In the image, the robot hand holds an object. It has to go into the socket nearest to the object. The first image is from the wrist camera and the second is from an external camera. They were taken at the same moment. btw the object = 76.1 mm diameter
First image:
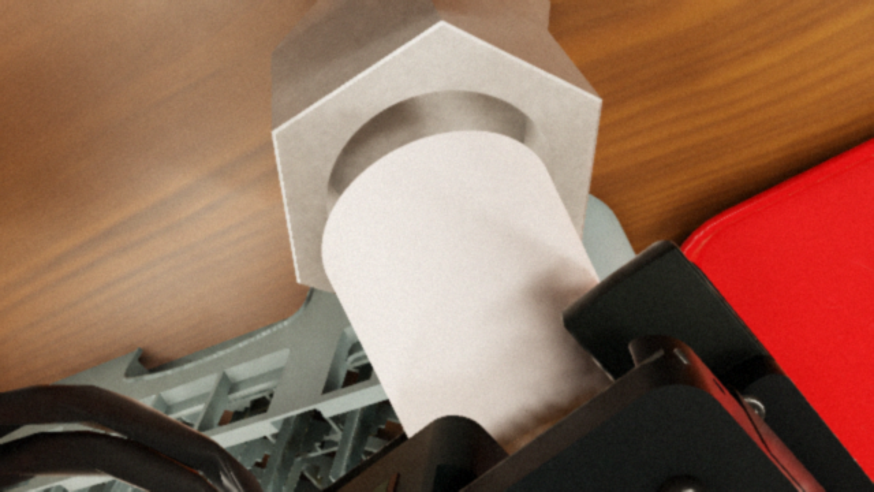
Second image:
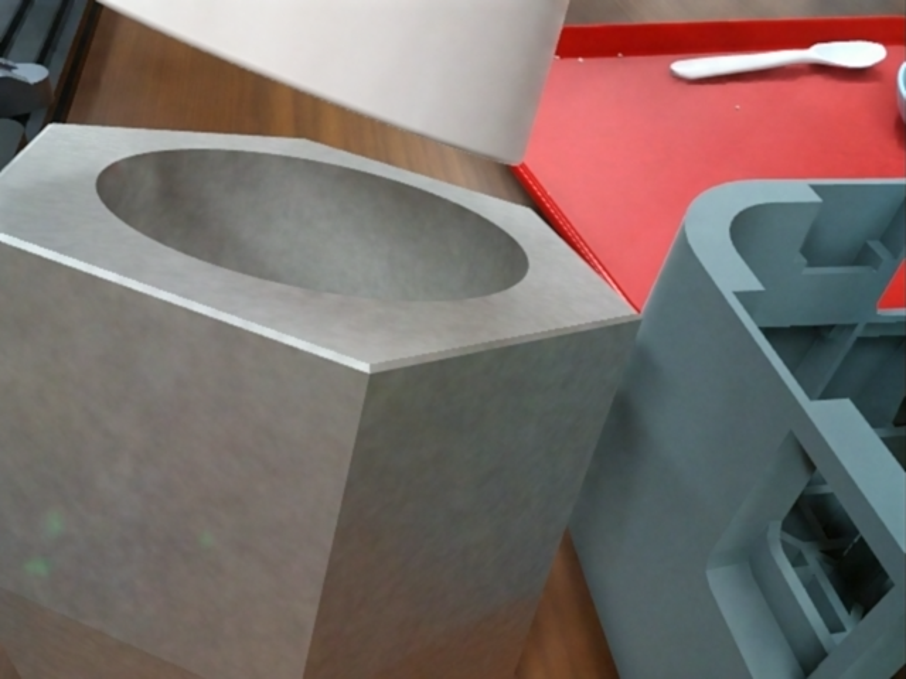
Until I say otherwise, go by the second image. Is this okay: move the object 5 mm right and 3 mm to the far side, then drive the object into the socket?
No. Tilt the object's rear end 9° left and 5° to the near side, pivoting on its leading end. Then make that move, and guide it straight in.
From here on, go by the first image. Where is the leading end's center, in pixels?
(440, 230)
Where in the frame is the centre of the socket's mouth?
(443, 196)
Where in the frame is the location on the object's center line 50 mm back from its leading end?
(499, 352)
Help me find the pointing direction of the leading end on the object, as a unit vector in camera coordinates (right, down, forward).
[-0.32, -0.67, 0.67]
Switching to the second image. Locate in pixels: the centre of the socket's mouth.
(325, 212)
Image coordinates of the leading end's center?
(317, 81)
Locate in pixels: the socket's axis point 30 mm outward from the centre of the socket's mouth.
(355, 48)
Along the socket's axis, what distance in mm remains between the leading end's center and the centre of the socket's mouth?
24 mm
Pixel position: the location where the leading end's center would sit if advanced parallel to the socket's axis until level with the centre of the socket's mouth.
(295, 211)
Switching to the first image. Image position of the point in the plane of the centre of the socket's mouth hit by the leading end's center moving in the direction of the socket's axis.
(427, 189)
